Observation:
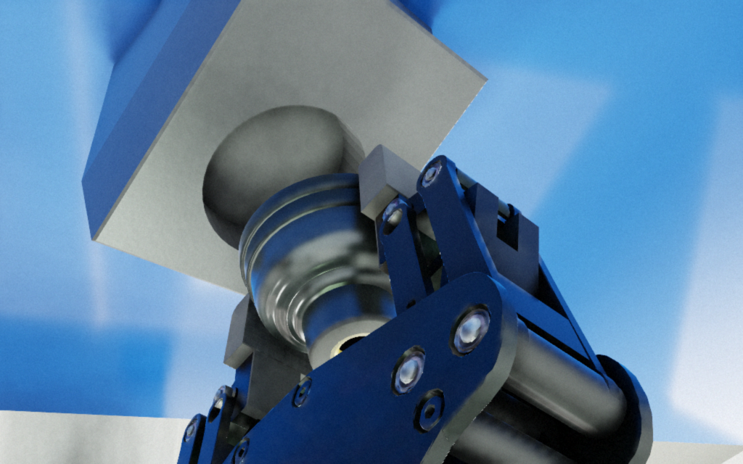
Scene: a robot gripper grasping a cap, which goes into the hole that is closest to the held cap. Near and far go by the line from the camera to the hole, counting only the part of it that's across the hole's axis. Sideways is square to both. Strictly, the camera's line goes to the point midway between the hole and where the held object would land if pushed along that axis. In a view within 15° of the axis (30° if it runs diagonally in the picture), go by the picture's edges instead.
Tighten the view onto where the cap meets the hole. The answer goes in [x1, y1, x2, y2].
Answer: [150, 0, 490, 340]
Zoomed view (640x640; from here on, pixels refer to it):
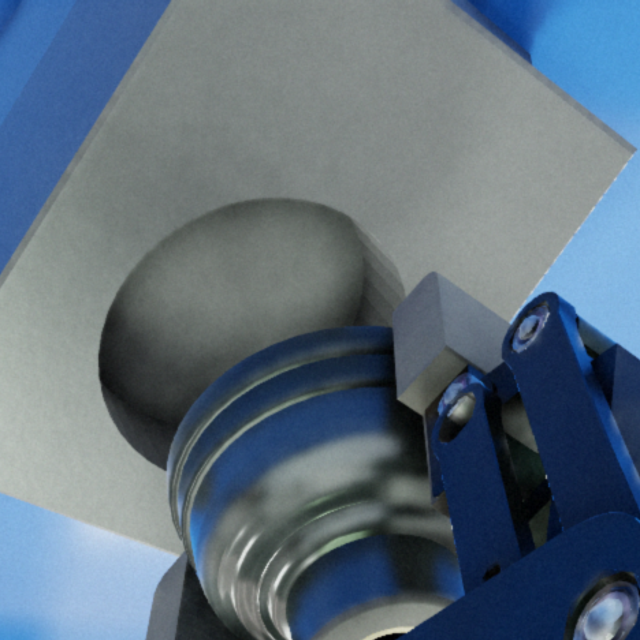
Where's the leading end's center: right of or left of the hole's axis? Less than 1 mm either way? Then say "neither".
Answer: neither
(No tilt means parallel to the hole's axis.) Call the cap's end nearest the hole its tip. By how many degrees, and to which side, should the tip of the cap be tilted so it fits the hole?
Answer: 13° to the left
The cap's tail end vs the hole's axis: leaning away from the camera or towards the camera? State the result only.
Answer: away
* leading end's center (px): (341, 462)
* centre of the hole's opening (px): (260, 349)
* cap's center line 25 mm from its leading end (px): (382, 618)
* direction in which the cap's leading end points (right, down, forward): [-0.22, -0.65, 0.73]
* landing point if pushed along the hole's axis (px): (261, 344)
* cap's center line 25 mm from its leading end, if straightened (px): (425, 586)
